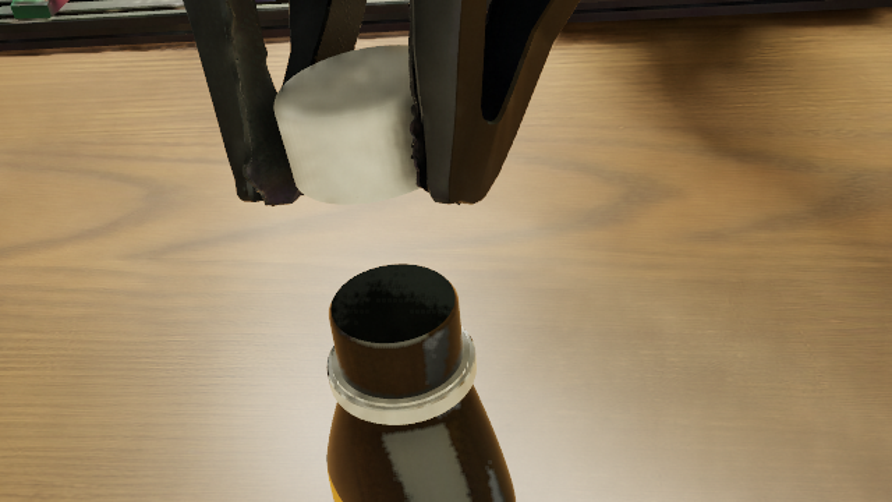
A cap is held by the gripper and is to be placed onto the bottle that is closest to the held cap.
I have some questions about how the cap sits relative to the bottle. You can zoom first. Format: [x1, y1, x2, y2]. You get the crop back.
[210, 0, 680, 470]
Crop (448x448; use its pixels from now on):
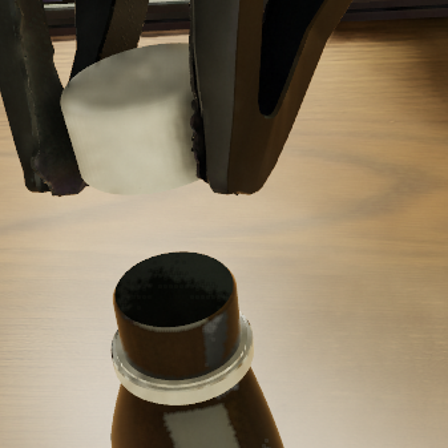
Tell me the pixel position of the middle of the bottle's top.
[174, 287]
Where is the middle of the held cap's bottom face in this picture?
[161, 152]
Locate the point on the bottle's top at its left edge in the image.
[111, 296]
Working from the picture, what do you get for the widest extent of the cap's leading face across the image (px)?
166 px
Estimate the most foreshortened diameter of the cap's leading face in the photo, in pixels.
73 px
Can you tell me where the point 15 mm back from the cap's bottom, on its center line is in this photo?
[141, 77]
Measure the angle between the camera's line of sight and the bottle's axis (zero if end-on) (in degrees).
51°
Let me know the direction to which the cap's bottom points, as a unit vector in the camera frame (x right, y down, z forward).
[0.19, 0.83, 0.53]
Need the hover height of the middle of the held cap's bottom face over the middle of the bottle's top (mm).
30.4 mm
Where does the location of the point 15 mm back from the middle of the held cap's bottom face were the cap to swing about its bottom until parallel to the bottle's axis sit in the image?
[151, 78]
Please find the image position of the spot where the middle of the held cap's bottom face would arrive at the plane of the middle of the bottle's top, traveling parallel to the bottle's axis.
[179, 281]
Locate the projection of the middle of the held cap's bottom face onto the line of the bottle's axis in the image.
[155, 158]
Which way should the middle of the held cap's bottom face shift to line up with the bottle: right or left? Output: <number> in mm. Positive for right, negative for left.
-1.3
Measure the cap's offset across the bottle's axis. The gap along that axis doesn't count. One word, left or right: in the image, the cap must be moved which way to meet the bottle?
left
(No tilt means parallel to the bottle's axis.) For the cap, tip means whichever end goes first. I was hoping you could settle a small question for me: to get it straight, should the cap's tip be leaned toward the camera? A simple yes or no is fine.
No
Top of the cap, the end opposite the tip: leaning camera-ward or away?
Away
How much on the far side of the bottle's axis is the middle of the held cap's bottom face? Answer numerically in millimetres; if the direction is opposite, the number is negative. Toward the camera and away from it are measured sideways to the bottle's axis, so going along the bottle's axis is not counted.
1.8
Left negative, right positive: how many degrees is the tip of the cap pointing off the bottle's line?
6°
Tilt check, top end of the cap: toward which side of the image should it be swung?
Right
